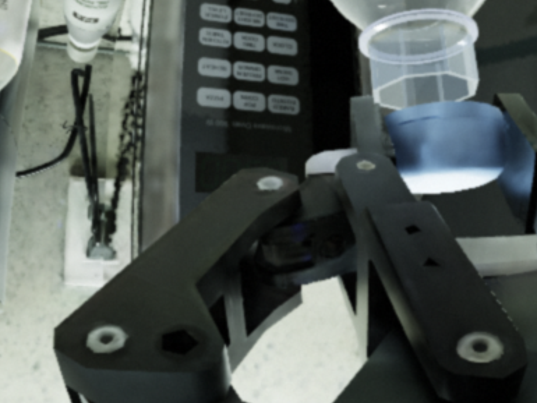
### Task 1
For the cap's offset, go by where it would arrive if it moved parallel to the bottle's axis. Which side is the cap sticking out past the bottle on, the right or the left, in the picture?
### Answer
right
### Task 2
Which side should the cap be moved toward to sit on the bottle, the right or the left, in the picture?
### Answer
left
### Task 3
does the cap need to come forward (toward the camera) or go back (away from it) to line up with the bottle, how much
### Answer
forward, 9.9 mm
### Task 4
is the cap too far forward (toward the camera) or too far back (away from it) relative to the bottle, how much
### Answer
too far back, 9.9 mm
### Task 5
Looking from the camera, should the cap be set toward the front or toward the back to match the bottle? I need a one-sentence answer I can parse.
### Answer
It should be set toward the front.
